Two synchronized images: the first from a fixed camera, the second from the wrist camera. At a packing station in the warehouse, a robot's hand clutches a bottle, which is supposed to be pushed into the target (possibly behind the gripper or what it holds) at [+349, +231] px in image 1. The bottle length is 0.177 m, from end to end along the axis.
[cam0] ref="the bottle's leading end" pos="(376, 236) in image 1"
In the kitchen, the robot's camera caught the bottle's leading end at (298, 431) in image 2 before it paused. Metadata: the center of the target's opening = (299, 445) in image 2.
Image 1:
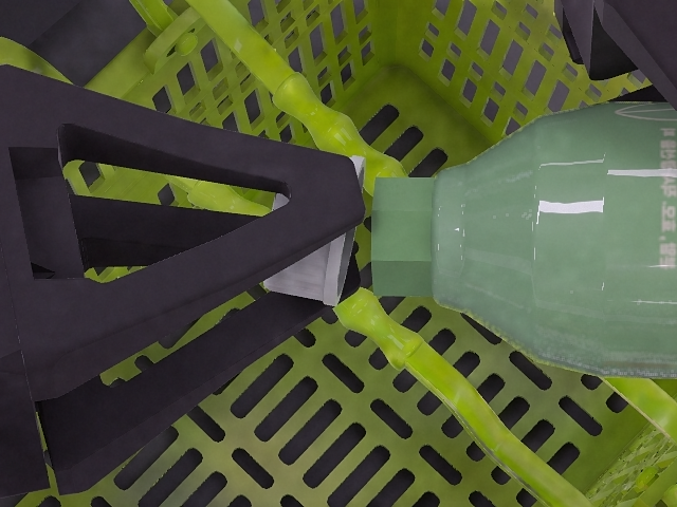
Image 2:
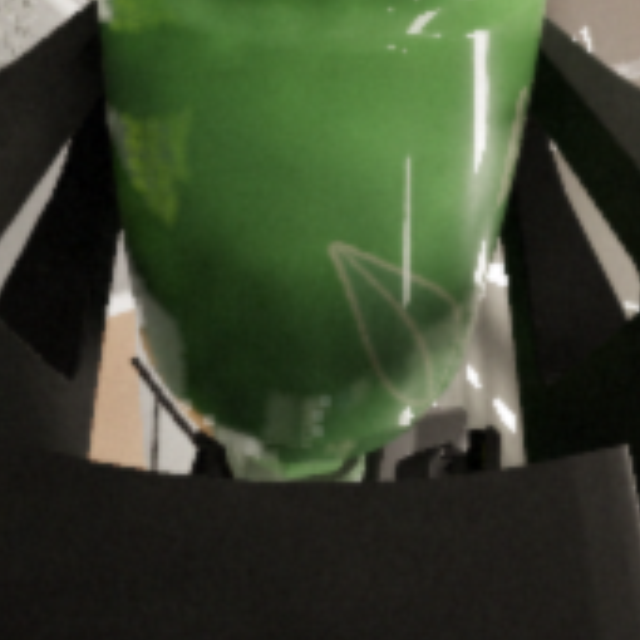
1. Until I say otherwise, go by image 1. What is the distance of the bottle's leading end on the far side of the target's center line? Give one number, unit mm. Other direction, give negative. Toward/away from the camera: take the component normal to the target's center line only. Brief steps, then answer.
Image 1: leading end at (376, 236), target at (349, 231)
Image 2: leading end at (298, 431), target at (299, 445)
Let g be the gap along the axis, d the offset away from image 1's camera, and s the offset downward in image 1
s ≈ 0.0 mm
In image 1 it looks 5.8 mm out along the axis: 1.0 g + 0.05 d = 5.8
In image 2 it looks 0.3 mm across the axis (right is positive): -0.99 d - 0.15 s = 0.3
Solving: g = 5.8 mm, d = -0.3 mm
=> -0.3
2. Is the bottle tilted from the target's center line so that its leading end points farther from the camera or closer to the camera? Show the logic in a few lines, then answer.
If it were straight, the bottle would be seen about 88° from end-on
It's seen about 85° from end-on
Its back end leans 88 - 85 = 3° closer to the camera, so its leading end points farther from the camera
=> Farther
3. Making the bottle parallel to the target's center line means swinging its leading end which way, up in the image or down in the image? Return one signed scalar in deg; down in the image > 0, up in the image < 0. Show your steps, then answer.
Leading end at (376, 236)
50 mm back along its center line: (614, 240)
If it were straight, that would be at (609, 282)
The difference has a component of 42.7 px up in the image
At about 4.75 px/mm, that's 42.7 / 4.75 = 9.0 mm
Its back end leans asin(9.0 / 50) = 10° that way, so its leading end points down in the image
=> -10
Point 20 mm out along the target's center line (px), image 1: (442, 250)
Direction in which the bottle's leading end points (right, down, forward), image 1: [-0.99, -0.01, 0.10]
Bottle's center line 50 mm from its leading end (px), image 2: (305, 305)
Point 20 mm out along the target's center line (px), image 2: (293, 394)
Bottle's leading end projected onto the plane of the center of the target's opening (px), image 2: (300, 445)
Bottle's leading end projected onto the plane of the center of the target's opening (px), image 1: (349, 231)
